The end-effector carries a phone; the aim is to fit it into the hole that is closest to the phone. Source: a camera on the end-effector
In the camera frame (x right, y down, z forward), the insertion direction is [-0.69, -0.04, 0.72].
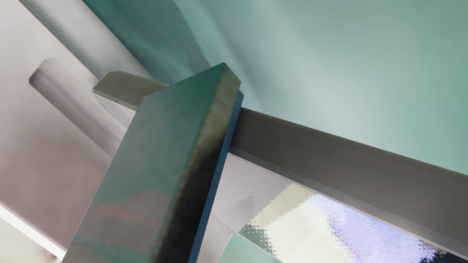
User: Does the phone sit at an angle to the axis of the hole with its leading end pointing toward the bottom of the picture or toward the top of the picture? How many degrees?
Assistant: 10° up
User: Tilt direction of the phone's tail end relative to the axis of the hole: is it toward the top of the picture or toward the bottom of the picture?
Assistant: Down
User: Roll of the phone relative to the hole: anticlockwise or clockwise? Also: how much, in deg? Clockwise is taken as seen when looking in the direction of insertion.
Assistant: 1° clockwise
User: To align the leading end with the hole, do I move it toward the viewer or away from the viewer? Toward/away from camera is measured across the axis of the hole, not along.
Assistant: Toward
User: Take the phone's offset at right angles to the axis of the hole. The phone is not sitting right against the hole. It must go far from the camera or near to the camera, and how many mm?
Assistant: Near to the camera, by 10 mm.
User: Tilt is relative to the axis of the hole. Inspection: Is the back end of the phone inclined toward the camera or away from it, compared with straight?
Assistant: The back end is inclined 11° toward the camera.
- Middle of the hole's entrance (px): (120, 143)
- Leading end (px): (171, 153)
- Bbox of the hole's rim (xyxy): [26, 52, 195, 219]
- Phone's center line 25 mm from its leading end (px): (205, 171)
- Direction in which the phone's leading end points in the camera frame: [-0.52, -0.17, 0.84]
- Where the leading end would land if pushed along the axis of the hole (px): (142, 149)
